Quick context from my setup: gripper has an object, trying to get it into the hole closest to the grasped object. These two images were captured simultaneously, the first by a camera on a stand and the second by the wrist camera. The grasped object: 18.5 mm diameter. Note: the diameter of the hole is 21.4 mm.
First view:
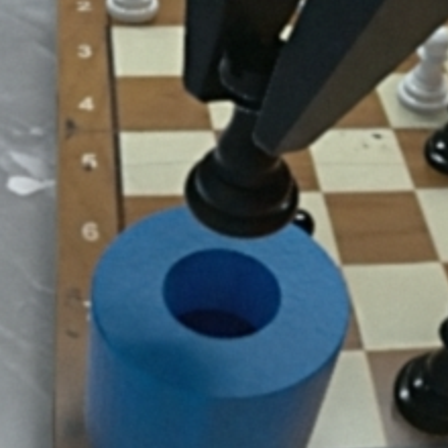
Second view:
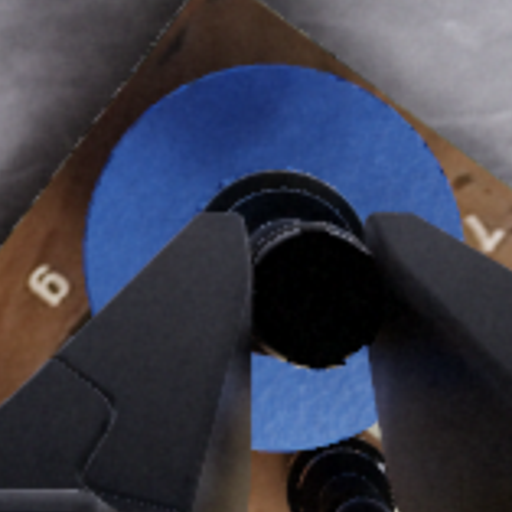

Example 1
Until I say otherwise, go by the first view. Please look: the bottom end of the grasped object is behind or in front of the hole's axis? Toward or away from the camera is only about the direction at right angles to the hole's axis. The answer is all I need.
in front
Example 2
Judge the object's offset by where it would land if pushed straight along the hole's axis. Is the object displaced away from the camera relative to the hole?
No
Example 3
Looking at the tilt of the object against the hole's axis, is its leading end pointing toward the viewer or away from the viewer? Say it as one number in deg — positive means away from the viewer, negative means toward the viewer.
0
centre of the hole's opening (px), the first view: (222, 292)
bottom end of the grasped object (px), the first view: (240, 201)
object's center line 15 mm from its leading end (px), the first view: (252, 127)
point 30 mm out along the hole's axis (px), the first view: (242, 163)
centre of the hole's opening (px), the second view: (273, 255)
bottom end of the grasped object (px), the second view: (277, 260)
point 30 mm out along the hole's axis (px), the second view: (307, 286)
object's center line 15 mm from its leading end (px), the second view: (296, 279)
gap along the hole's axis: 24.7 mm
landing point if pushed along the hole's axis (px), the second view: (254, 238)
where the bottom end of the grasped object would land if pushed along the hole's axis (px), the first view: (223, 304)
